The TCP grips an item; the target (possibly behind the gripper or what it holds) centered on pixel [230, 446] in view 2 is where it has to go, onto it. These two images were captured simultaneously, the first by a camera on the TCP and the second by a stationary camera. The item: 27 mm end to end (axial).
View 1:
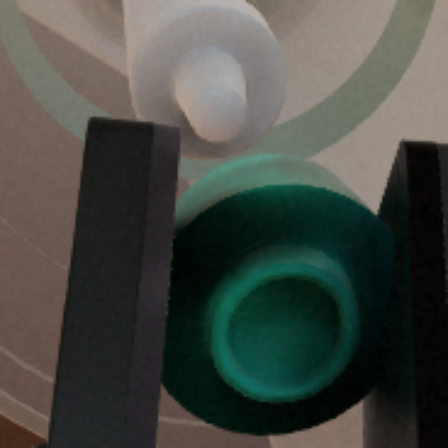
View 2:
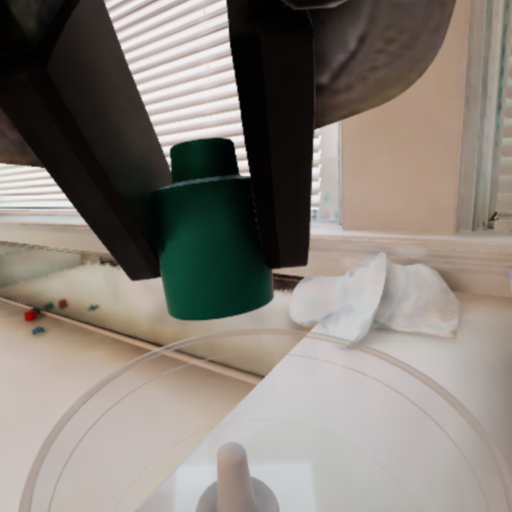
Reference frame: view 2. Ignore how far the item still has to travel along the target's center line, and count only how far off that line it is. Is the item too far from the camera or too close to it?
Too close to the camera, by 4 mm.

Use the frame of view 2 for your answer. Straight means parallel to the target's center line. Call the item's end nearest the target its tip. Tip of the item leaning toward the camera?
Yes

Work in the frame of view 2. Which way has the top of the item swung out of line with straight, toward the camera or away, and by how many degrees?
Away from the camera, 7°

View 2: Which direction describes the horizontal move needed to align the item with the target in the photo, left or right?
Left

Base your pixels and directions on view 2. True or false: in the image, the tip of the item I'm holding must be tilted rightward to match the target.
False

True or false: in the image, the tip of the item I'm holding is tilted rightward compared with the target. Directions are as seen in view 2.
True

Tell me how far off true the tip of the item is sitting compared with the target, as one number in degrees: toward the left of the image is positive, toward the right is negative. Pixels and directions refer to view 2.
-2°
